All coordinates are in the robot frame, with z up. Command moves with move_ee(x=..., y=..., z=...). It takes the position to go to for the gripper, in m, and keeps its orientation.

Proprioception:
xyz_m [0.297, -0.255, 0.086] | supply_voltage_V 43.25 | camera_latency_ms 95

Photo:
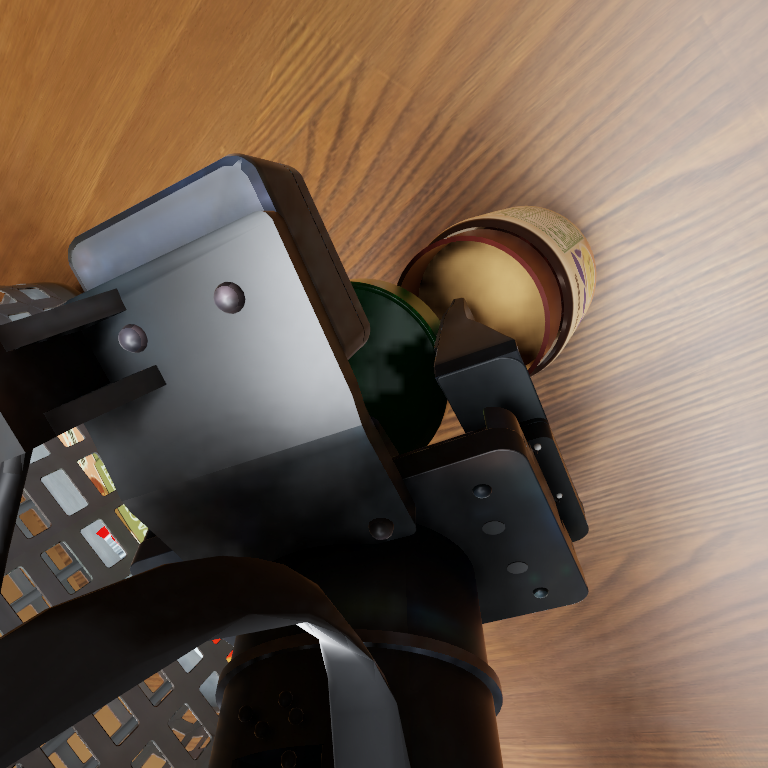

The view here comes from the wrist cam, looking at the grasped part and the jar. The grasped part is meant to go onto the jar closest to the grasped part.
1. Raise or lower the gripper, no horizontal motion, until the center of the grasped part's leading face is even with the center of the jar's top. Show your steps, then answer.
Now at [0.297, -0.255, 0.086]
Move by [0.000, 0.000, -0.025]
x: 0.297 + 0.000 = 0.297
y: -0.255 + 0.000 = -0.255
z: 0.086 - 0.025 = 0.061
Answer: move_ee(x=0.297, y=-0.255, z=0.061)
